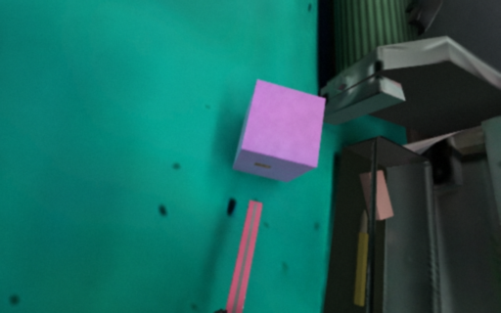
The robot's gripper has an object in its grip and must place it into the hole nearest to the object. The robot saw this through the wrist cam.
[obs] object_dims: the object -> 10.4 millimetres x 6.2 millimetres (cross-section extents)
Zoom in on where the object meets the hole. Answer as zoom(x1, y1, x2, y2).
zoom(230, 160, 330, 260)
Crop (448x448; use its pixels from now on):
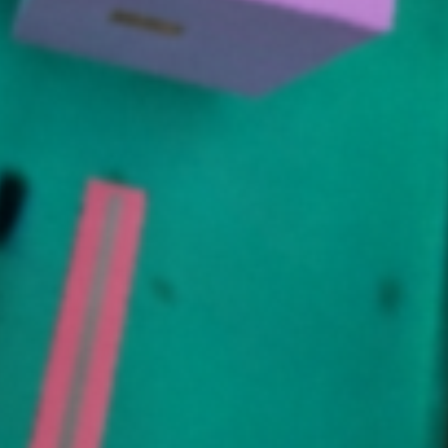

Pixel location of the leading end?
x=116, y=189

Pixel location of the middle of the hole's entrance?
x=146, y=23

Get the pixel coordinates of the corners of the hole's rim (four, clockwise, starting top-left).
x=118, y=10, x=182, y=26, x=172, y=35, x=111, y=20

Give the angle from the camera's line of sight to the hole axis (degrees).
74 deg

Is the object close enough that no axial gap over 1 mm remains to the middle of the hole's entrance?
no

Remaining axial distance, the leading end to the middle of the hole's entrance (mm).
30.0 mm

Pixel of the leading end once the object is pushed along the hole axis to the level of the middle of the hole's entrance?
x=149, y=23

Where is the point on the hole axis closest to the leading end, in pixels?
x=113, y=188

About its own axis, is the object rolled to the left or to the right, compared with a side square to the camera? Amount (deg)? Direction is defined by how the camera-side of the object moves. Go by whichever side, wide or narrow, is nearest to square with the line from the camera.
Unclear from this view: probably between 24 deg left and 10 deg right. A closer look or another angle would help.

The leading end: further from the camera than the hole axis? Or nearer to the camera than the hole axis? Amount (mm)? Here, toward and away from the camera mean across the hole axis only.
Unclear from this view: probably between 4.0 mm nearer and 9.0 mm further. A closer look or another angle would help.

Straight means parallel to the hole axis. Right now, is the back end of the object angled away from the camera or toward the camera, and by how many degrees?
Toward the camera, 13 degrees

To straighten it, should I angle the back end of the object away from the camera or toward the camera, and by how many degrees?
Away from the camera, 13 degrees

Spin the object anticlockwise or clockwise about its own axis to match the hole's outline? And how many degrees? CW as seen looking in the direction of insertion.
Can't tell exactly from this view: somewhere between 37 deg clockwise and 3 deg clockwise. I'd look again from closer, or from another side.
